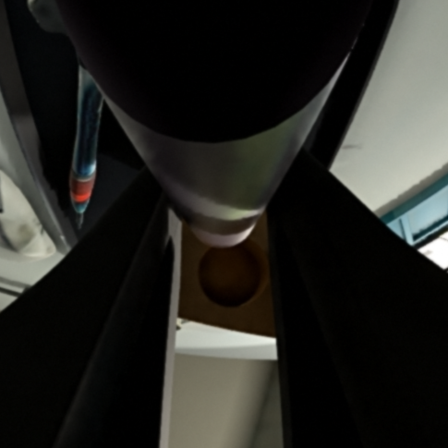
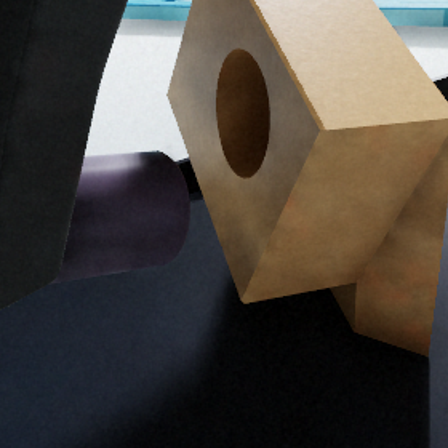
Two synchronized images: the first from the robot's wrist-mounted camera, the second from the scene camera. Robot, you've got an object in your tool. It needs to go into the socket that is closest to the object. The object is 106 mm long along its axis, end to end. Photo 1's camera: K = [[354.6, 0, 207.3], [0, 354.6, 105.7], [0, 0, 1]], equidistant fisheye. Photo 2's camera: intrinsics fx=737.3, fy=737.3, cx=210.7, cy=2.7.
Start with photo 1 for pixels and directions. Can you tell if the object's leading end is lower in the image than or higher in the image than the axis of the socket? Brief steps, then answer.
Leading end at (221,213), socket at (232,270)
Gap along the axis ≈ 12.7 mm
Pushed straight in, it lands at (216,226)
Its miss has a component of 43.7 px up in the image
Scale that way ≈ 3.37 px/mm
Offset = 43.7 / 3.37 = 13.0 mm
So: higher
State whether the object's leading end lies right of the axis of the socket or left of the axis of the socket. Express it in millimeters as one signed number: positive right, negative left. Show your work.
Leading end at (221,213), socket at (232,270)
Gap along the axis ≈ 12.7 mm
Pushed straight in, it lands at (216,226)
Its miss has a component of 16.1 px left
Scale that way ≈ 3.5 px/mm
Offset = 16.1 / 3.5 = 4.6 mm
So: -4.6
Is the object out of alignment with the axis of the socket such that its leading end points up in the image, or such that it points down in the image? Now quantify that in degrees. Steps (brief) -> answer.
Leading end at (221,213)
50 mm back along its center line: (220,142)
If it were straight, that would be at (268,102)
The difference has a component of 40.0 px down in the image
At about 6.66 px/mm, that's 40.0 / 6.66 = 6.0 mm
Its tail end leans asin(6.0 / 50) = 7° that way, so its leading end points up in the image
So: 7° up
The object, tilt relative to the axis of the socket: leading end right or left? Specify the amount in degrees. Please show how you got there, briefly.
Leading end at (221,213)
50 mm back along its center line: (220,142)
If it were straight, that would be at (268,102)
The difference has a component of 49.4 px left
At about 7.68 px/mm, that's 49.4 / 7.68 = 6.4 mm
Its tail end leans asin(6.4 / 50) = 7° that way, so its leading end points right
So: 7° right
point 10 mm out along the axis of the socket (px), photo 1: (238,264)
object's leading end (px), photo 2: (164,208)
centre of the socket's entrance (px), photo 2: (241,114)
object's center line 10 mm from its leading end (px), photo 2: (104,215)
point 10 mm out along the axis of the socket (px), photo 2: (182,119)
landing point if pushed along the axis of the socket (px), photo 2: (239,198)
